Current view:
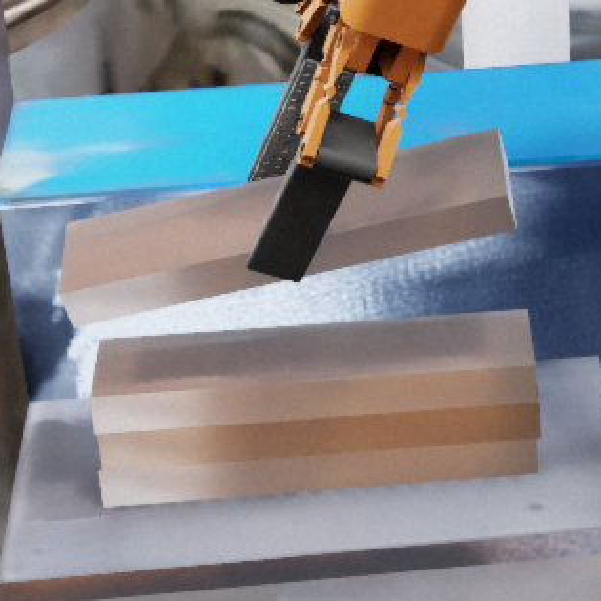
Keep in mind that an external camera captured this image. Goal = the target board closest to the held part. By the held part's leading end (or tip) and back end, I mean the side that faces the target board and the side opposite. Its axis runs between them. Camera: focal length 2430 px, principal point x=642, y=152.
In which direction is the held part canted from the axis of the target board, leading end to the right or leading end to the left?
Right

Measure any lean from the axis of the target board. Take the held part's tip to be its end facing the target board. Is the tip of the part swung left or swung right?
It's swung right.

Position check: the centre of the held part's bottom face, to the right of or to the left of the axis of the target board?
Left

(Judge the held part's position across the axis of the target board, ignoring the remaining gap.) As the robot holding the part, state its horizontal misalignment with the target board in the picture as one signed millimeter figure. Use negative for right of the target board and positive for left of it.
+4.3 mm

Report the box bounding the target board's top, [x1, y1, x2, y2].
[88, 308, 536, 397]

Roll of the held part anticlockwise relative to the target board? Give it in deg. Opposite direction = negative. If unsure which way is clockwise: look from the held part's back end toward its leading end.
0.2

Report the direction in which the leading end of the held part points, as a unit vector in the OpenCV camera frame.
[0.17, 0.79, 0.59]

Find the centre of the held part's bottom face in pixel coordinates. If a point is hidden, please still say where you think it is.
x=294, y=243

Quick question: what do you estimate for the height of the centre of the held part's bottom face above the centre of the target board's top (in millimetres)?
51.5 mm

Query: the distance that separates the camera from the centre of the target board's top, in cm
99.2 cm

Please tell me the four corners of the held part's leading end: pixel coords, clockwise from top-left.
x=80, y=256, x=507, y=161, x=516, y=229, x=73, y=328

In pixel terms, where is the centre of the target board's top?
x=315, y=351

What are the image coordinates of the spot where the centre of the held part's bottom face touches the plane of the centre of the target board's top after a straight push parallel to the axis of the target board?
x=304, y=355

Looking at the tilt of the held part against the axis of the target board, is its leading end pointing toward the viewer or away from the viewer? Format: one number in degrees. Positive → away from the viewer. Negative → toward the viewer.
9.1

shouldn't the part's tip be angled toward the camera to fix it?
yes
